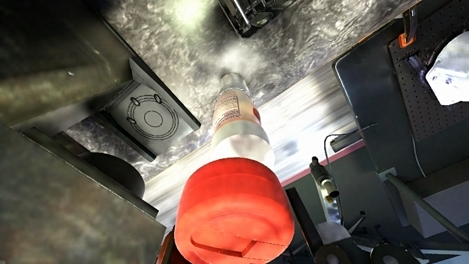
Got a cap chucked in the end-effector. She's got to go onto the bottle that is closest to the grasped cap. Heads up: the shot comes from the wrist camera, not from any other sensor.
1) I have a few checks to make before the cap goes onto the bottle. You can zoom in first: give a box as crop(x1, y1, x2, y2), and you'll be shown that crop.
crop(130, 64, 330, 264)
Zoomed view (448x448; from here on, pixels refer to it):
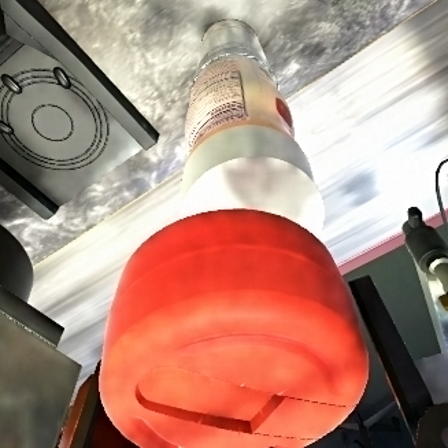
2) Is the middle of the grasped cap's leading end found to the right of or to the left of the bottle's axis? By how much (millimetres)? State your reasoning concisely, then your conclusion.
Leading end at [229, 299], bottle at [252, 222]
Gap along the axis ≈ 46.9 mm
Pushed straight on, it lands at [227, 212]
Its miss has a component of 24.3 px left
Scale that way ≈ 2.25 px/mm
Offset = 24.3 / 2.25 = 10.8 mm
Answer: Left, 10.8 mm
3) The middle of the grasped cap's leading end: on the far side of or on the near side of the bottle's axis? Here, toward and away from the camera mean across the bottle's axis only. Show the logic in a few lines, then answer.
Leading end at [229, 299], bottle at [252, 222]
Gap along the axis ≈ 46.9 mm
Pushed straight on, it lands at [227, 212]
Its miss has a component of 12.4 px to the near side
Scale that way ≈ 1.79 px/mm
Offset = 12.4 / 1.79 = 6.9 mm
Answer: Near side
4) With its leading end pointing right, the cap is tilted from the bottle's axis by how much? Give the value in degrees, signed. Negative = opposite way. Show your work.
Leading end at [229, 299]
30 mm back along its center line: [234, 393]
If it were straight, that would be at [232, 393]
The difference has a component of 2.4 px right
At about 3.84 px/mm, that's 2.4 / 3.84 = 0.6 mm
Its rear end leans asin(0.6 / 30) = 1° that way, so its leading end points left
Answer: -1
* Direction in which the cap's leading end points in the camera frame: [-0.06, -0.47, 0.88]
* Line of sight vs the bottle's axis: 39°
